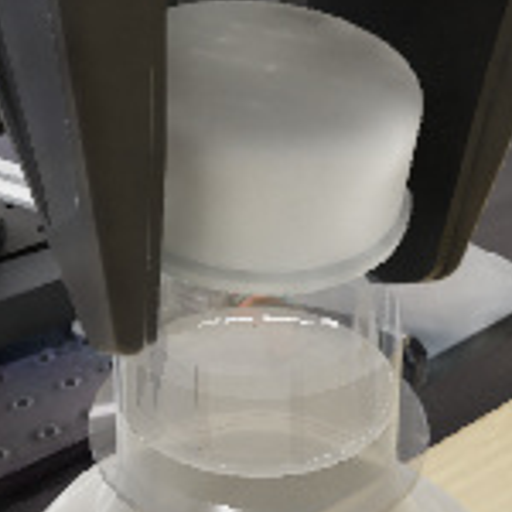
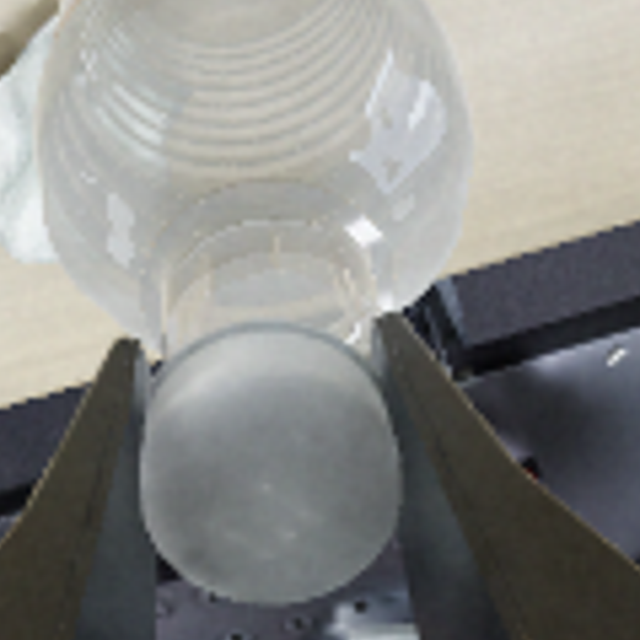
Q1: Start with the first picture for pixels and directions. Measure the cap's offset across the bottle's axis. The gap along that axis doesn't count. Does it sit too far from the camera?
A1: Yes.
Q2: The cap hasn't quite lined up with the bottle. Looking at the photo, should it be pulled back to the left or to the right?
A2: It should be pulled back to the right.
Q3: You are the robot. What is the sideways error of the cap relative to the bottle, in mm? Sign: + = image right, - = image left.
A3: -0.8 mm
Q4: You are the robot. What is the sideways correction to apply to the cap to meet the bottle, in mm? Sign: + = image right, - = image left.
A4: +0.8 mm
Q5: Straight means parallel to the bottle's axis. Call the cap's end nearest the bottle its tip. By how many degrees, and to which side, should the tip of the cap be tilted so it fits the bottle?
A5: 6° to the right
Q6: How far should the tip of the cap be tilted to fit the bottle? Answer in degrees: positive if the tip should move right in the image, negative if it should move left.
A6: +6°
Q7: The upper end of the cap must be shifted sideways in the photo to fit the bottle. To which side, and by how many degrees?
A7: Left, 6°
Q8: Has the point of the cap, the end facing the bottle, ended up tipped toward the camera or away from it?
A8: Away from it
